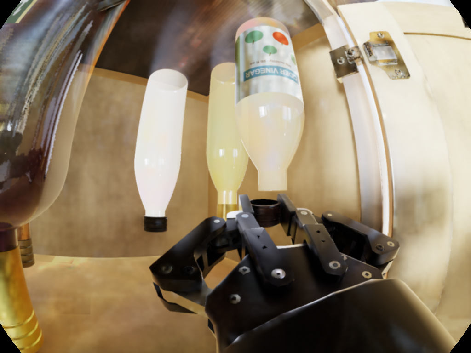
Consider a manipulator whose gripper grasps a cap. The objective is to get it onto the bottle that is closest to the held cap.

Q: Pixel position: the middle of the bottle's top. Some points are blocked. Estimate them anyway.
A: (272, 190)
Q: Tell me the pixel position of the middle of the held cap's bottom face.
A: (263, 202)
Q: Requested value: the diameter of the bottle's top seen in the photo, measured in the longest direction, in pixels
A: 28
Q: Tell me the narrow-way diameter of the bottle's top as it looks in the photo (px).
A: 2
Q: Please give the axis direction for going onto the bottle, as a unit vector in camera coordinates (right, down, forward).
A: [0.00, -0.99, 0.13]
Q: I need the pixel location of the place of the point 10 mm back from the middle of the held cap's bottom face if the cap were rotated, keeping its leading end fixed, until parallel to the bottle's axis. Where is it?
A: (263, 213)
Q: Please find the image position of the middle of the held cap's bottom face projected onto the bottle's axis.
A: (272, 201)
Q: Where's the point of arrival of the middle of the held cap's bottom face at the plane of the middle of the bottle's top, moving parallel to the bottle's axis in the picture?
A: (263, 190)
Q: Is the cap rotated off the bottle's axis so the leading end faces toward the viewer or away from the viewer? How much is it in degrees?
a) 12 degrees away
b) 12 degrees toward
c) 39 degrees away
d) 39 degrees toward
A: b
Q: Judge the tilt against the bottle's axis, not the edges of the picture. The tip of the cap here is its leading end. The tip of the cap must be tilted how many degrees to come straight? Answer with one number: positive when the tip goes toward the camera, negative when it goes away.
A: -12°
